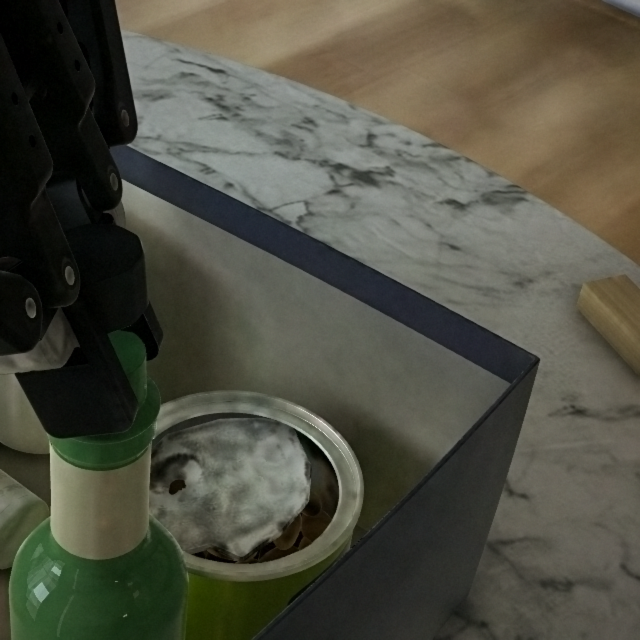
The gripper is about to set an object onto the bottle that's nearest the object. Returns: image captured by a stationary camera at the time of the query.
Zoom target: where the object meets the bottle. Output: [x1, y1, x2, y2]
[0, 220, 250, 470]
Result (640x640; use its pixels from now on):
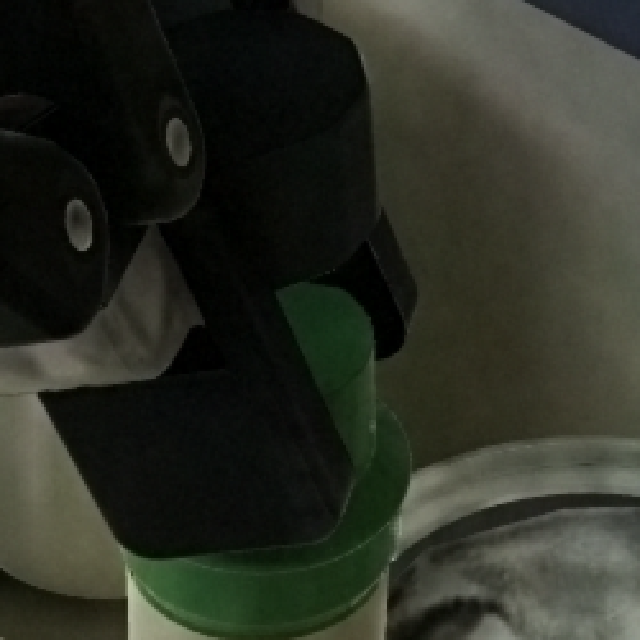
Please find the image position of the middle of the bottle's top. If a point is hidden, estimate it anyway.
(261, 334)
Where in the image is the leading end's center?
(250, 217)
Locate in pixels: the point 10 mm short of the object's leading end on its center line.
(238, 124)
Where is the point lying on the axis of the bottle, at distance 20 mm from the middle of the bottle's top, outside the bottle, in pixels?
(264, 159)
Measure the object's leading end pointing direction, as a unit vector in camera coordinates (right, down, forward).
[-0.01, 0.78, 0.62]
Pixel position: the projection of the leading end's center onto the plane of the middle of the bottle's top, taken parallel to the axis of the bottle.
(248, 344)
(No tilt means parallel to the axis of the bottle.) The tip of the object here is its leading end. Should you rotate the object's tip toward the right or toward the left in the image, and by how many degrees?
Toward the left, 6.0°
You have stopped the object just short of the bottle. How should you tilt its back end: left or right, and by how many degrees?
Right, 6.0°
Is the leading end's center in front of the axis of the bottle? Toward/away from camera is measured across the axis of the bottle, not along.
yes
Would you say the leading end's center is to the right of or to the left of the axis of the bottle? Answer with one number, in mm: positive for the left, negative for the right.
1
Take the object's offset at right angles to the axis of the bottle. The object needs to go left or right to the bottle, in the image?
Right
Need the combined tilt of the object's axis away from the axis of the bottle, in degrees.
6.1 degrees
